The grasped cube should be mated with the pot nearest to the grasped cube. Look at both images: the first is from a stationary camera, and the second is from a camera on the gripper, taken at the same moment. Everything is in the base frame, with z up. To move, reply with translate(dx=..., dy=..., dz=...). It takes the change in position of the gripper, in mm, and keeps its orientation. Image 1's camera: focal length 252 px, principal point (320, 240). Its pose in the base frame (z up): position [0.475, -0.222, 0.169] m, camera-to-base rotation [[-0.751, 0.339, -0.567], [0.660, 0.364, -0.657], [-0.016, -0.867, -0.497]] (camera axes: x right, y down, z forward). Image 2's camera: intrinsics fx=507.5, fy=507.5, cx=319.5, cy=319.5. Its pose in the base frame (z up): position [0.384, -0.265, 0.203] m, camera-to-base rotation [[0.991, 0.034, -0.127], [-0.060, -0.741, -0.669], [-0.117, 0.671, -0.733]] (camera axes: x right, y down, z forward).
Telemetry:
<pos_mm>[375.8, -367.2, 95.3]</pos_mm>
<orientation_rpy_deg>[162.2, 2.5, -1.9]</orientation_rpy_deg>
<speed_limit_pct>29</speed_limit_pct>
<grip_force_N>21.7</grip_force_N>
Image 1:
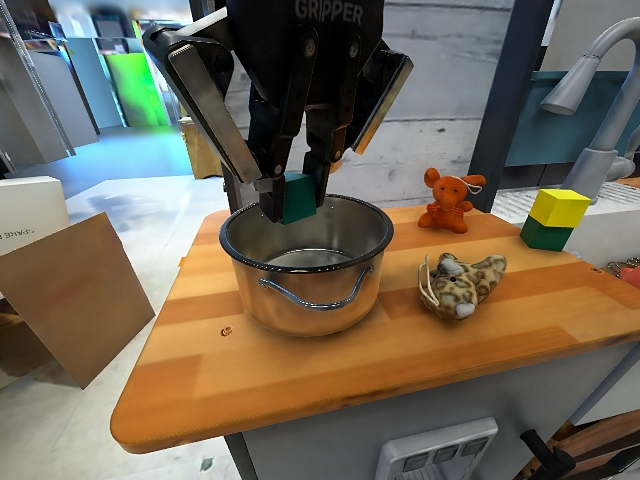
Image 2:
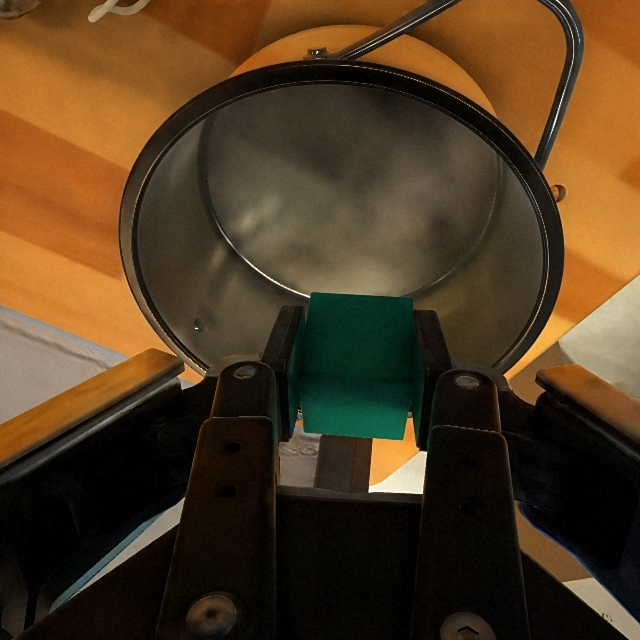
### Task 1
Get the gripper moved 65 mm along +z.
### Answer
translate(dx=0.0, dy=0.0, dz=65.0)
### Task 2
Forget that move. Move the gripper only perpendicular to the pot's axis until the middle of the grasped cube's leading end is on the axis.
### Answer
translate(dx=-8.7, dy=9.7, dz=0.0)
